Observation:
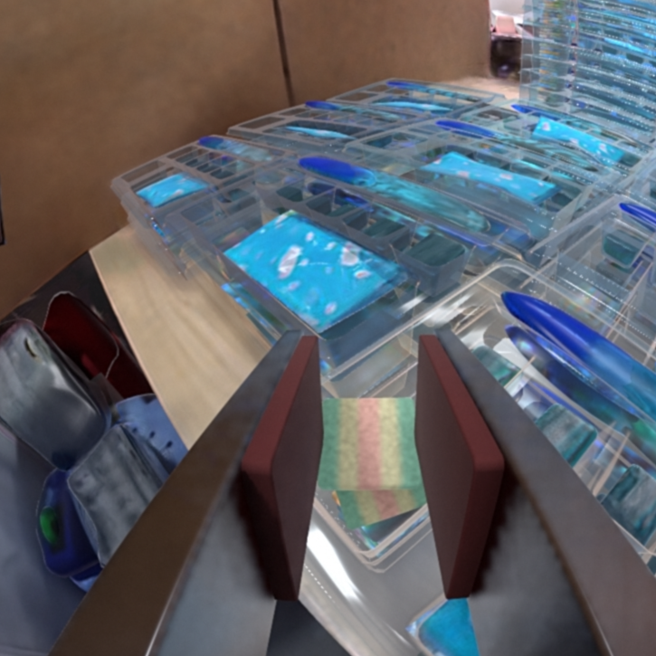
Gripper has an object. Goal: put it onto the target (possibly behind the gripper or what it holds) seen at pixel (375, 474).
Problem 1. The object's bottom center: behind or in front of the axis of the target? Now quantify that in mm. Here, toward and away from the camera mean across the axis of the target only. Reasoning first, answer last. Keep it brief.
Bottom at (368, 444), target at (375, 474)
Gap along the axis ≈ 12.5 mm
Pushed straight on, it lands at (373, 468)
Its miss has a component of 6.8 px away from the viewer
Scale that way ≈ 3.73 px/mm
Offset = 6.8 / 3.73 = 1.8 mm
Final answer: 1.8 mm behind
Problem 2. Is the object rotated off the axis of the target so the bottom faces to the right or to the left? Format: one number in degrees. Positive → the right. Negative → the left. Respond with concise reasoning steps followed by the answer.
Bottom at (368, 444)
10 mm back along its center line: (369, 420)
If it were straight, that would be at (364, 421)
The difference has a component of 4.8 px to the right
At about 5.18 px/mm, that's 4.8 / 5.18 = 0.9 mm
Its upper end leans asin(0.9 / 10) = 5° that way, so its bottom points to the left
Final answer: -5
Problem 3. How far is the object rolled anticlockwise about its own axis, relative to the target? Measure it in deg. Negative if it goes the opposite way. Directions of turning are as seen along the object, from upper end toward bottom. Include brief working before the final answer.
Across its bottom, its midline runs from (321, 445) to (416, 443)
Matched to the target, that would run from (322, 457) to (413, 431)
So it's rolled about 17° clockwise
Final answer: -17
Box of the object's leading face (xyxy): [318, 403, 420, 490]
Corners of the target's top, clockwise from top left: (322, 450), (400, 425), (433, 499), (347, 529)
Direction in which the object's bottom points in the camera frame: [0.01, 0.66, 0.75]
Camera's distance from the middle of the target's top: 9.4 cm
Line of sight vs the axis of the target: 23°
